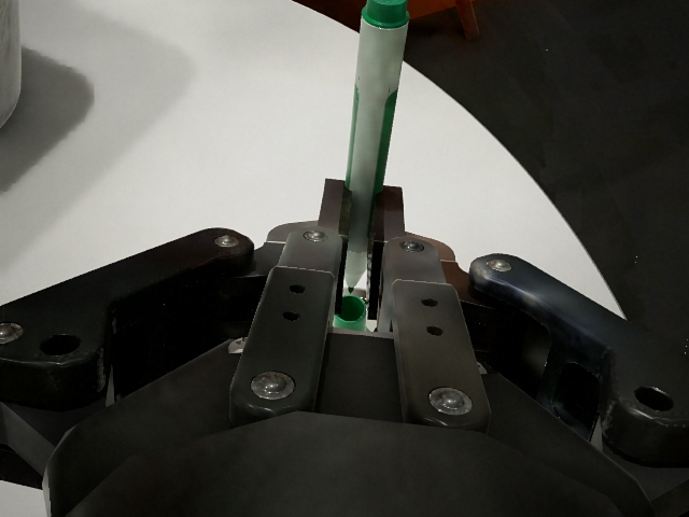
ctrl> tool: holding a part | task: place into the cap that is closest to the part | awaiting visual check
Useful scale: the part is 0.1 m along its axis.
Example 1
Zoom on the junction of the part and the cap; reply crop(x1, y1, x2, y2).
crop(290, 230, 410, 350)
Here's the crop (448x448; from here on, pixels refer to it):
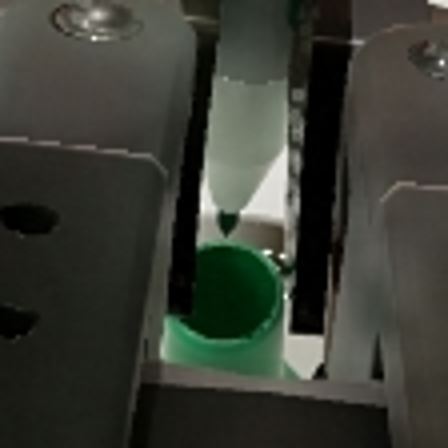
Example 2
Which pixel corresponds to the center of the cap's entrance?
(223, 292)
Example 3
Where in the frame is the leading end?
(225, 237)
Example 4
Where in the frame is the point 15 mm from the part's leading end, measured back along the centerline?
(240, 120)
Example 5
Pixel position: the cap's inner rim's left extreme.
(169, 292)
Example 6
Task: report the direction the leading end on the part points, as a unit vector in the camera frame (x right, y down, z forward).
[-0.07, 0.67, 0.74]
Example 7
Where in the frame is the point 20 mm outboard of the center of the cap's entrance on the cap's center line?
(222, 170)
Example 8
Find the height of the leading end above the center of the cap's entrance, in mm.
5.4
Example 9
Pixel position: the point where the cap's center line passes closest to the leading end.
(222, 261)
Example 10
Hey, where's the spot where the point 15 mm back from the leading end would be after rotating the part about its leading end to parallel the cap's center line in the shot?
(224, 143)
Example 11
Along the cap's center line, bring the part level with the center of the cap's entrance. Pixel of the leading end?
(225, 269)
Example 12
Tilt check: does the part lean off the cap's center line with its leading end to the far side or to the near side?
near side
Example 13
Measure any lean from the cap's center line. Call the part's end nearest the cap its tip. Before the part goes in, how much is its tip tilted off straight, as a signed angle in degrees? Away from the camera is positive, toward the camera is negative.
-9°
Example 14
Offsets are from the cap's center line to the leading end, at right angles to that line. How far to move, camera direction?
2.3 mm toward the camera.
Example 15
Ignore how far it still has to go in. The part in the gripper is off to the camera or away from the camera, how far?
Away from the camera, 2.3 mm.
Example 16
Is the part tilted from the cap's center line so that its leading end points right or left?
left
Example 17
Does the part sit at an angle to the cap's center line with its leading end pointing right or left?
left
